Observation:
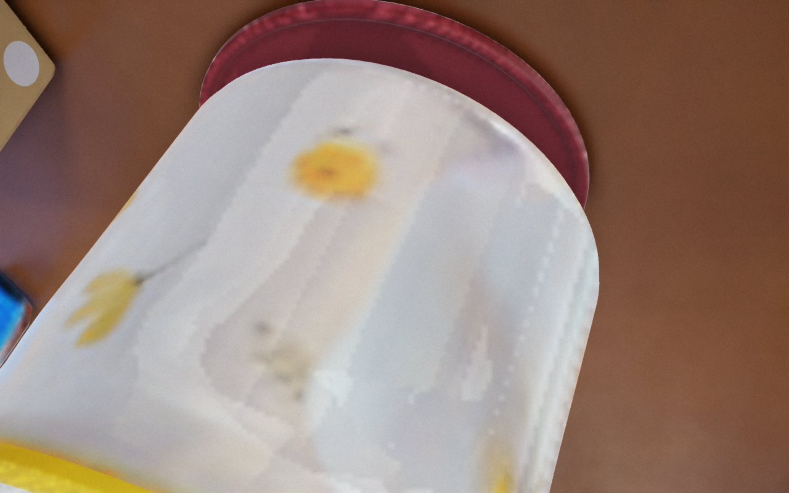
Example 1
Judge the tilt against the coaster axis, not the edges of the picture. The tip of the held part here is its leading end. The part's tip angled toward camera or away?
away

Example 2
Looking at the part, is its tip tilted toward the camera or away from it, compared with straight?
away

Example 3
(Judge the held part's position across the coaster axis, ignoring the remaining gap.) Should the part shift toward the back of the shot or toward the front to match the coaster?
Toward the back

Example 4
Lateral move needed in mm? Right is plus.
-4.2 mm

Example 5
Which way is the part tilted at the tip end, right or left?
Right

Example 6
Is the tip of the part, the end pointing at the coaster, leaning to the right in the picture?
Yes
